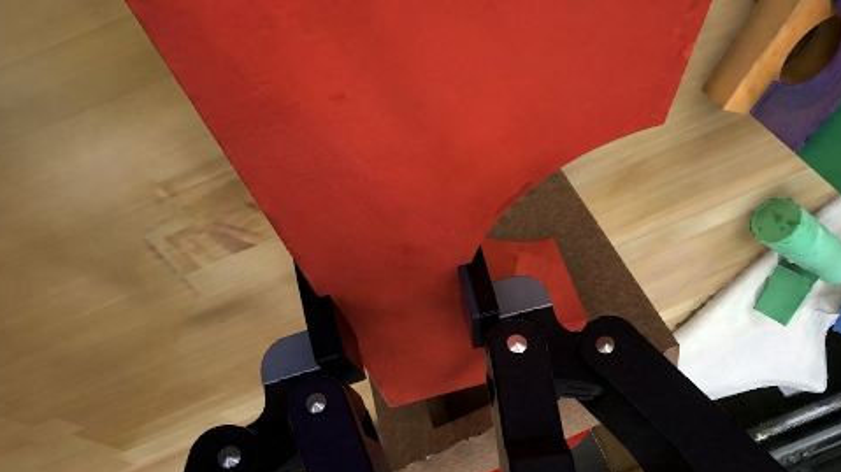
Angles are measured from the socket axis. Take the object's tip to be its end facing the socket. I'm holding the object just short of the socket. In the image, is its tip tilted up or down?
Up
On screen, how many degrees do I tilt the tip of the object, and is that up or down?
3°, down
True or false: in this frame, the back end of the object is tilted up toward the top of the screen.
False
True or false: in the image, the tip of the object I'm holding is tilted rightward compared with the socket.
False
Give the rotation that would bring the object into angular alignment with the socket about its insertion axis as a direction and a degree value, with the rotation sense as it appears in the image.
anticlockwise 4 deg
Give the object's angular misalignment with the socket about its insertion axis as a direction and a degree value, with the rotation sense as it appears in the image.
clockwise 4 deg
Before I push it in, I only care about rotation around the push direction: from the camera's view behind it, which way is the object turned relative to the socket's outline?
Clockwise
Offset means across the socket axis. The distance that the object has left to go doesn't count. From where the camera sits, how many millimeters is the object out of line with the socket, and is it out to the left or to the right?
9.2 mm, to the left
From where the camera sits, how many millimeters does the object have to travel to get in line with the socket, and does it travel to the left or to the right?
9.2 mm, to the right
